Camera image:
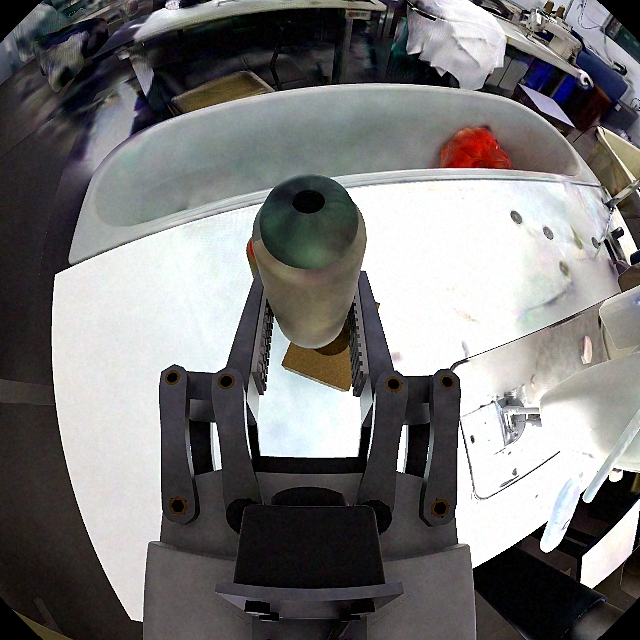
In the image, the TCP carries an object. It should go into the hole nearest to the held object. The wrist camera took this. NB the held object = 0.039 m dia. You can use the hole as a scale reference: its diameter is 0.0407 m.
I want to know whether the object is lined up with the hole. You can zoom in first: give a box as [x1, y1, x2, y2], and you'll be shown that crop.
[220, 190, 470, 440]
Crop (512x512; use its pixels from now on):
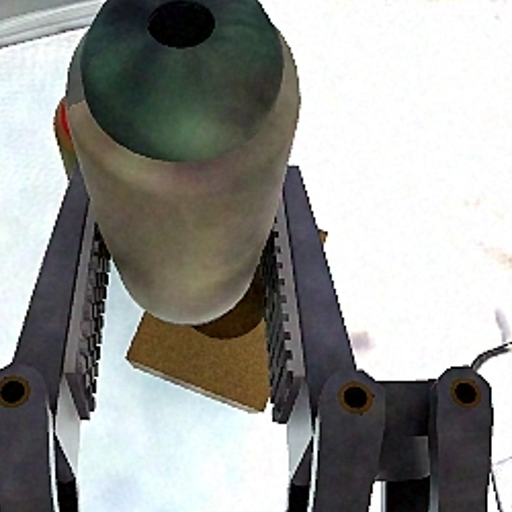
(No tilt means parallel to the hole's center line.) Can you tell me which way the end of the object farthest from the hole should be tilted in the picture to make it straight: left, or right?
Right
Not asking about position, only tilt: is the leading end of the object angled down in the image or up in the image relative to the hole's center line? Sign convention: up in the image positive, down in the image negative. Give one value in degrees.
0
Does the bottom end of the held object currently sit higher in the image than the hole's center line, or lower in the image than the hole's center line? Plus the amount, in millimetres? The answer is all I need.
lower, 8.4 mm
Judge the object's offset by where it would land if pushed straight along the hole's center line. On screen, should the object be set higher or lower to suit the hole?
higher
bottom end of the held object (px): (187, 263)
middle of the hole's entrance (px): (223, 292)
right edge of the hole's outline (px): (270, 292)
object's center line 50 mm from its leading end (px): (185, 206)
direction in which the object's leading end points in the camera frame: [-0.02, 0.24, 0.97]
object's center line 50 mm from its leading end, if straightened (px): (191, 205)
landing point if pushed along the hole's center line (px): (183, 311)
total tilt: 2°
